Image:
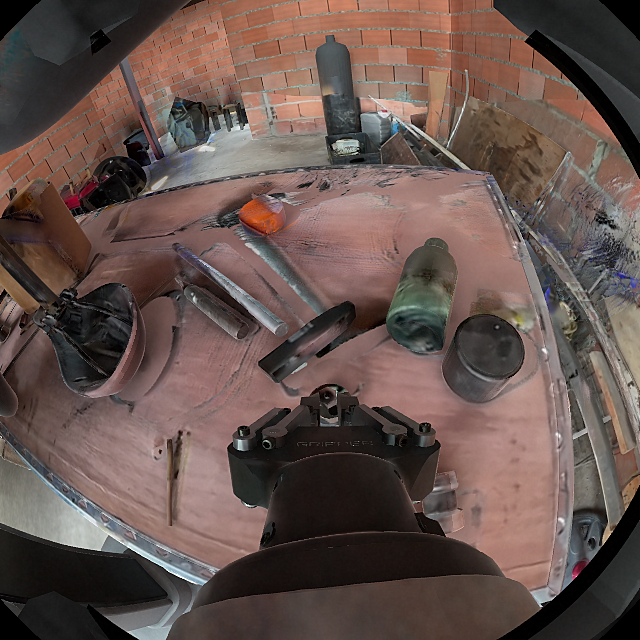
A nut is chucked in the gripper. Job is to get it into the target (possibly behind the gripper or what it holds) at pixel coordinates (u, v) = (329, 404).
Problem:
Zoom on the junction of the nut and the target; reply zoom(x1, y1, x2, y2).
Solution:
zoom(290, 350, 390, 450)
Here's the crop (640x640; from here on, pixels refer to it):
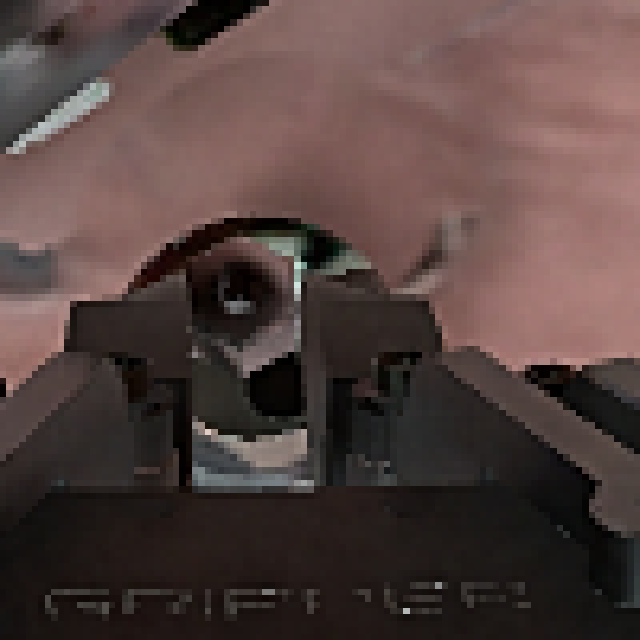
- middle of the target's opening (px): (253, 345)
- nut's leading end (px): (238, 323)
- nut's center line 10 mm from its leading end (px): (240, 288)
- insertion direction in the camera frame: [0.13, 0.59, 0.80]
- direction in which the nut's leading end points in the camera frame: [0.00, 0.66, 0.75]
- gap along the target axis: 3.5 mm
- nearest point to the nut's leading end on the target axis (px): (250, 336)
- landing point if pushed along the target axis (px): (241, 332)

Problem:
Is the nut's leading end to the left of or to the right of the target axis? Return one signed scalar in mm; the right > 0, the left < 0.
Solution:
-0.9

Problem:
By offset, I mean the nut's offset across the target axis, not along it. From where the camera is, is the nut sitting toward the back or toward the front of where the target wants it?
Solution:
back

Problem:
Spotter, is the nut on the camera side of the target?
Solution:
No

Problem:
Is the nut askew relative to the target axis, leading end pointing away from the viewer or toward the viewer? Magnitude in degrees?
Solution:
3° toward

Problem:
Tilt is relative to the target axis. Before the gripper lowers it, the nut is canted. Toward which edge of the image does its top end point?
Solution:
Right
